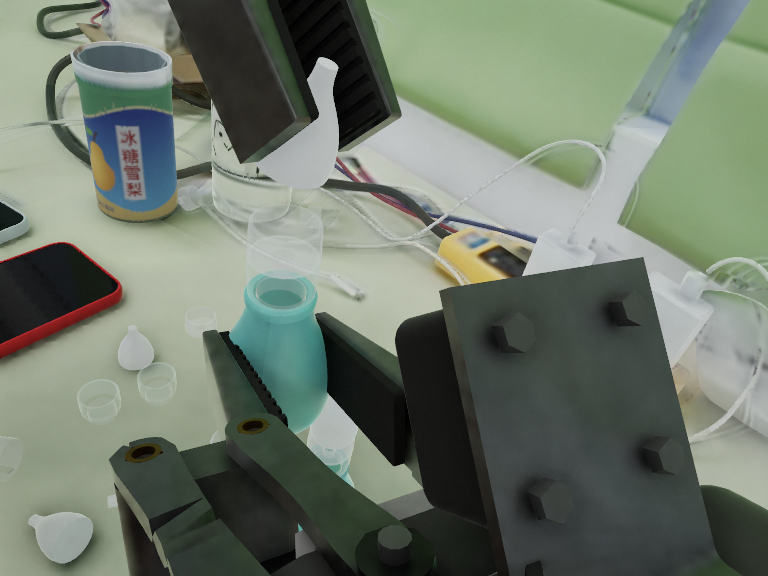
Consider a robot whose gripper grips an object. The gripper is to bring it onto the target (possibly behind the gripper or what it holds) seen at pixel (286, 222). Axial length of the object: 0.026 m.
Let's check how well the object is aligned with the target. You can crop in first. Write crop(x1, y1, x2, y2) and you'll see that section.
crop(150, 0, 440, 290)
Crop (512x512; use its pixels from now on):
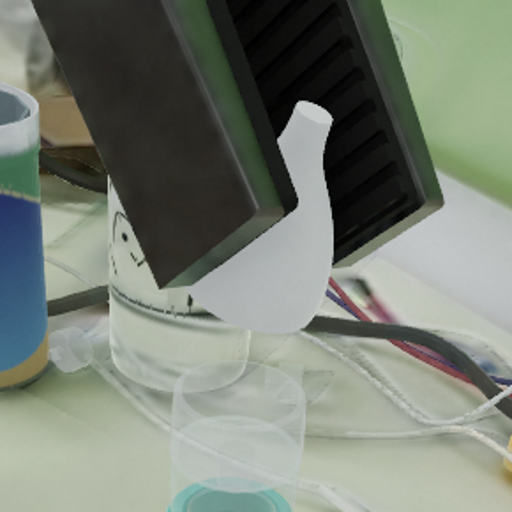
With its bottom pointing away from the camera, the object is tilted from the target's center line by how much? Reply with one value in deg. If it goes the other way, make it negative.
8
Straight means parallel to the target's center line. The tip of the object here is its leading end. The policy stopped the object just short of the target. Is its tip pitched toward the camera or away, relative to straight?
Its tip is pitched away from the camera.
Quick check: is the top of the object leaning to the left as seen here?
No.
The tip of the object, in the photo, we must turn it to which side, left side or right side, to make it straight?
right
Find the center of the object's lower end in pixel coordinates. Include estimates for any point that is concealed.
x=247, y=286
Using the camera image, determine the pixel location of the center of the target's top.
x=240, y=392
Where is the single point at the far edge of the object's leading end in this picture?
x=253, y=247
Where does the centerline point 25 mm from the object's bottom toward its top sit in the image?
x=311, y=120
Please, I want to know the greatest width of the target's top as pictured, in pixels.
133 px
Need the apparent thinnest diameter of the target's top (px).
71 px
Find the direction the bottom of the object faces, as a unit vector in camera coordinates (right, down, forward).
[-0.41, 0.64, 0.65]
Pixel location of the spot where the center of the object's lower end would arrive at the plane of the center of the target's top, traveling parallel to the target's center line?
x=239, y=390
